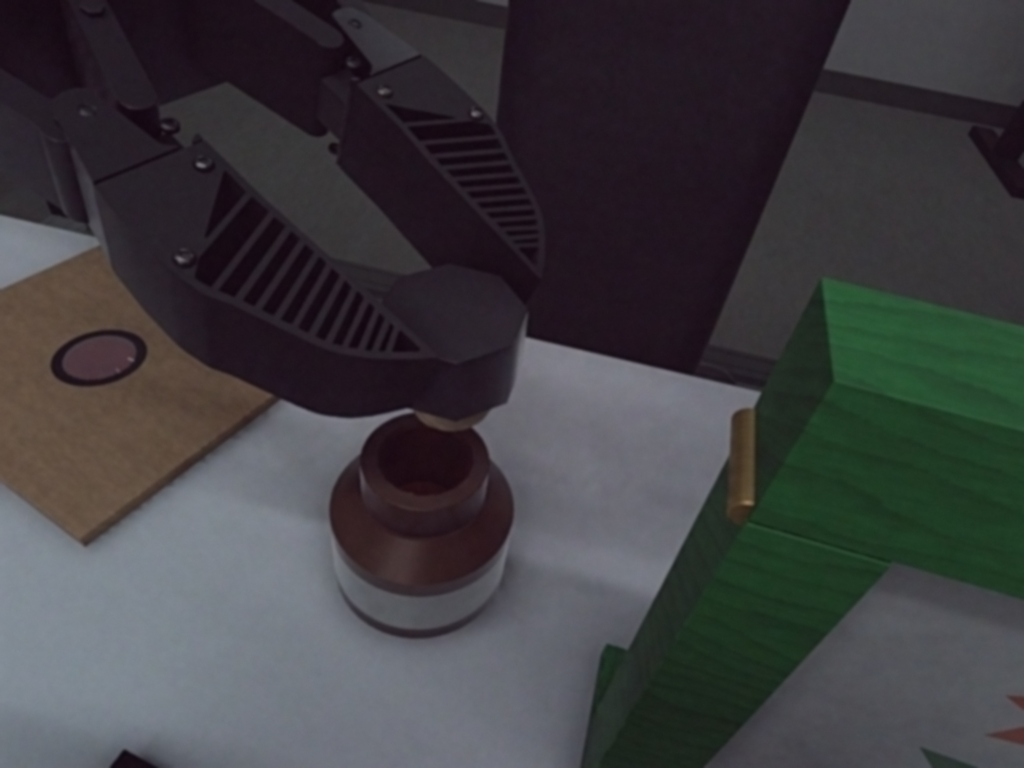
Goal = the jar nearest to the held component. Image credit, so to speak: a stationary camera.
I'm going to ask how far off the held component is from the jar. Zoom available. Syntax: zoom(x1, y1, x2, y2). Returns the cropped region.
zoom(270, 260, 590, 580)
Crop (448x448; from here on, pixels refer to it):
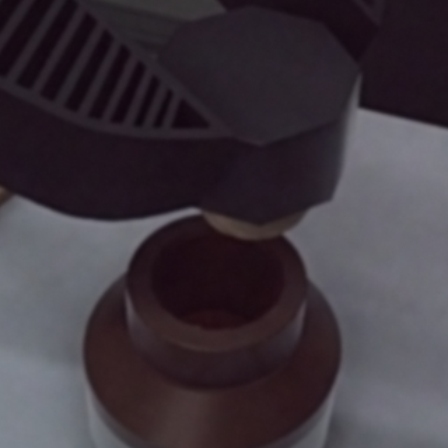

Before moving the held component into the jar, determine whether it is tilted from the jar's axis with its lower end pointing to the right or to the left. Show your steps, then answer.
Lower end at (254, 197)
20 mm back along its center line: (255, 112)
If it were straight, that would be at (261, 108)
The difference has a component of 6.3 px to the left
At about 6.35 px/mm, that's 6.3 / 6.35 = 1.0 mm
Its back end leans asin(1.0 / 20) = 3° that way, so its lower end points to the right
=> Right

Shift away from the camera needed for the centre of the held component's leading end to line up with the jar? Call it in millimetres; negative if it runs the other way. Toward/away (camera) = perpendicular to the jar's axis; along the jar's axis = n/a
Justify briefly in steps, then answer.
Lower end at (254, 197), jar at (217, 275)
Gap along the axis ≈ 22.5 mm
Pushed straight in, it lands at (247, 280)
Its miss has a component of 3.4 px nearer to the camera
Scale that way ≈ 4.09 px/mm
Offset = 3.4 / 4.09 = 0.8 mm
=> +0.8

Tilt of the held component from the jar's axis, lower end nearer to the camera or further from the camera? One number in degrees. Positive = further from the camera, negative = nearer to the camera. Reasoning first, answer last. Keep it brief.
Lower end at (254, 197)
20 mm back along its center line: (255, 112)
If it were straight, that would be at (261, 108)
The difference has a component of 4.1 px nearer to the camera
At about 4.08 px/mm, that's 4.1 / 4.08 = 1.0 mm
Its back end leans asin(1.0 / 20) = 3° that way, so its lower end points further from the camera
=> +3

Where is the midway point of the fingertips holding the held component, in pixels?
(287, 126)

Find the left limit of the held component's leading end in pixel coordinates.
(195, 195)

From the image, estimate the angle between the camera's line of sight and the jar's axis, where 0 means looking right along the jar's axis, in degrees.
40

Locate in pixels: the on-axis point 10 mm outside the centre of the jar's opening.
(219, 240)
